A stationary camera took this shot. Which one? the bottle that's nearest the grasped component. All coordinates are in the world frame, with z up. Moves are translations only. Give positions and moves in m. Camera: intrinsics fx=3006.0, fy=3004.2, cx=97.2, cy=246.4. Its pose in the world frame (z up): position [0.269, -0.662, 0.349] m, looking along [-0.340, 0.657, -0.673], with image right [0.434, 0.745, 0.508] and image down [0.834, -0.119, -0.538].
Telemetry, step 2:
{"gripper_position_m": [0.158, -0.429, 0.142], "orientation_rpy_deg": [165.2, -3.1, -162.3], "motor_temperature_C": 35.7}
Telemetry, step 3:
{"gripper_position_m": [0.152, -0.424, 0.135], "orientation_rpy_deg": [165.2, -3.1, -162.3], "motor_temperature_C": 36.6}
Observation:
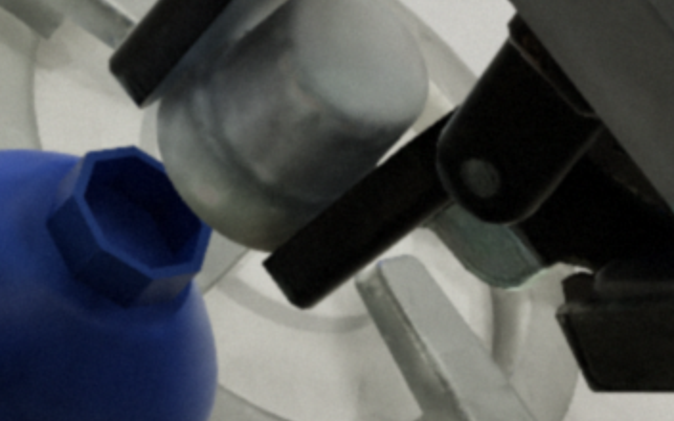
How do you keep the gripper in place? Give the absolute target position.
[0.152, -0.424, 0.135]

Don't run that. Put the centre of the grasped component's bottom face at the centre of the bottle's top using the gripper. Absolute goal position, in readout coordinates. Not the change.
[0.145, -0.421, 0.114]
